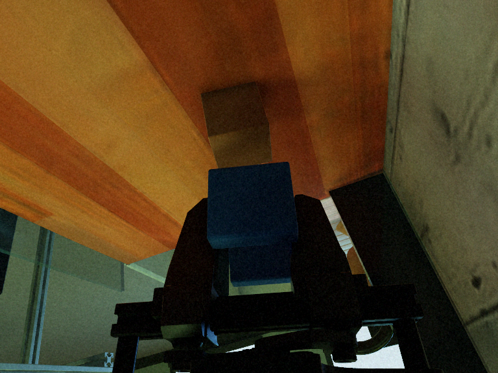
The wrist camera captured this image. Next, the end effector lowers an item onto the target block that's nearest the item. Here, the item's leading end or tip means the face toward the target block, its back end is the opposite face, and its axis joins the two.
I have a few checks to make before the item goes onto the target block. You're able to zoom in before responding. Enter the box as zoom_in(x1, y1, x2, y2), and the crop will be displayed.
zoom_in(120, 50, 360, 290)
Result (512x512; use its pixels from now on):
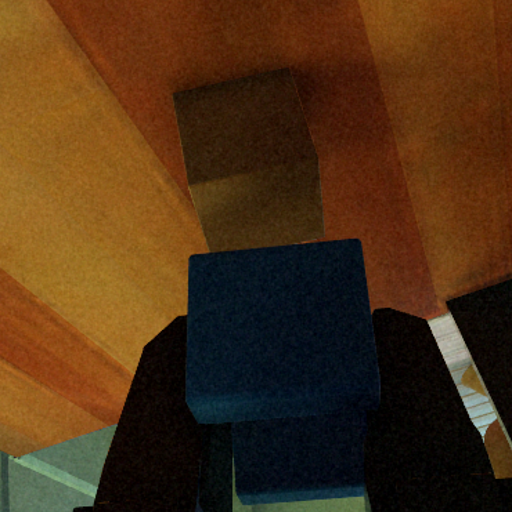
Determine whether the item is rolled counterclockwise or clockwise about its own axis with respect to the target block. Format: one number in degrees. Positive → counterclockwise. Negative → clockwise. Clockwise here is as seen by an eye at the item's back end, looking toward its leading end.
0
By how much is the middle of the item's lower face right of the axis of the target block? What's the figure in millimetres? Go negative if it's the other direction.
-0.2
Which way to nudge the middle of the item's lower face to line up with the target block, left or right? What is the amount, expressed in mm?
Right, 0.2 mm
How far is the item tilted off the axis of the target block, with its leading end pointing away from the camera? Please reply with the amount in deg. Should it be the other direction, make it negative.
0
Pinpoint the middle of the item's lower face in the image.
(289, 327)
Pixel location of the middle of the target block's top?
(262, 214)
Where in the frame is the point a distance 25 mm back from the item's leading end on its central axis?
(296, 443)
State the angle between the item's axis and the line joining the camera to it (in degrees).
61 degrees
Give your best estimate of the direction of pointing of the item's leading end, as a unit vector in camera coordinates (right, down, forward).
[-0.05, -0.85, 0.53]
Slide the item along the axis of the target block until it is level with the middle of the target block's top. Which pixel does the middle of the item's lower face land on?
(260, 212)
